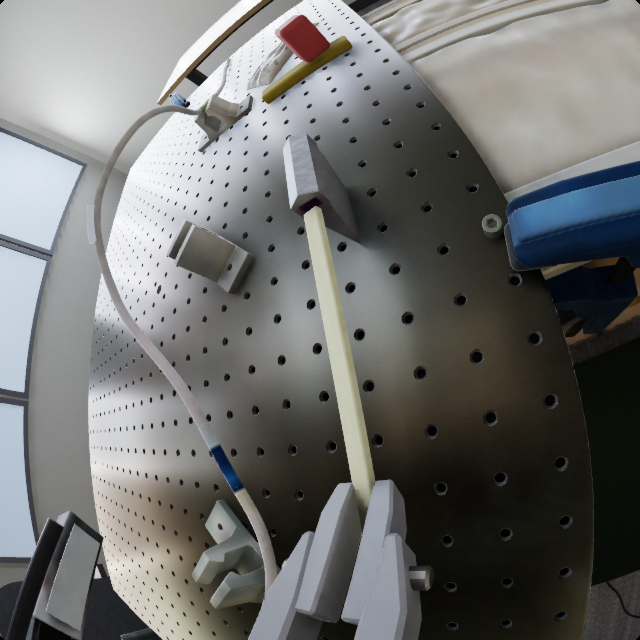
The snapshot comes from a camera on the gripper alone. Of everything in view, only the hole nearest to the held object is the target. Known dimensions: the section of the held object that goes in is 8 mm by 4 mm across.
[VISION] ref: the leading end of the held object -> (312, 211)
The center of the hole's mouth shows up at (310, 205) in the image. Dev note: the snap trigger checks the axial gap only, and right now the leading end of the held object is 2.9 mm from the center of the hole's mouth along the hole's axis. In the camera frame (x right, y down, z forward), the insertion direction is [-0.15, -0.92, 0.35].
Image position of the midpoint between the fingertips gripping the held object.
(371, 490)
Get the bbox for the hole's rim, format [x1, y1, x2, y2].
[298, 197, 322, 213]
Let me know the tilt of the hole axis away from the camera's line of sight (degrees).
48.0 degrees
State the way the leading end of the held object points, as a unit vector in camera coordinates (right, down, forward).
[-0.17, -0.95, 0.27]
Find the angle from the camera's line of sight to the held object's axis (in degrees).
54.3 degrees
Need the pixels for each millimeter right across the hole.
2.4
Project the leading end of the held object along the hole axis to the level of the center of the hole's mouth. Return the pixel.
(311, 206)
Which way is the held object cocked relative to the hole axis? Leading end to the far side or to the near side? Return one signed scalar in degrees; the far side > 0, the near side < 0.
-5.1
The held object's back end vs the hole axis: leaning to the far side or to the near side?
Far side
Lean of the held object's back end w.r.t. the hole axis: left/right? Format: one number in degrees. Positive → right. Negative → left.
+1.0
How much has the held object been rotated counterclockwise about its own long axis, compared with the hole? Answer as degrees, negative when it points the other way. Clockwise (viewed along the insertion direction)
+8.6
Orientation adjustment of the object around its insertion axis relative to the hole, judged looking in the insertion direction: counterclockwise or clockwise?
clockwise
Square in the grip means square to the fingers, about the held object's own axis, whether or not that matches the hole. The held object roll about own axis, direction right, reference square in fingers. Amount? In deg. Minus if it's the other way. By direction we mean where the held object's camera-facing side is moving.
-14.4
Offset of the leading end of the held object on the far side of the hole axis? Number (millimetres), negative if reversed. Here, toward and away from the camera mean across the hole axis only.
+0.6
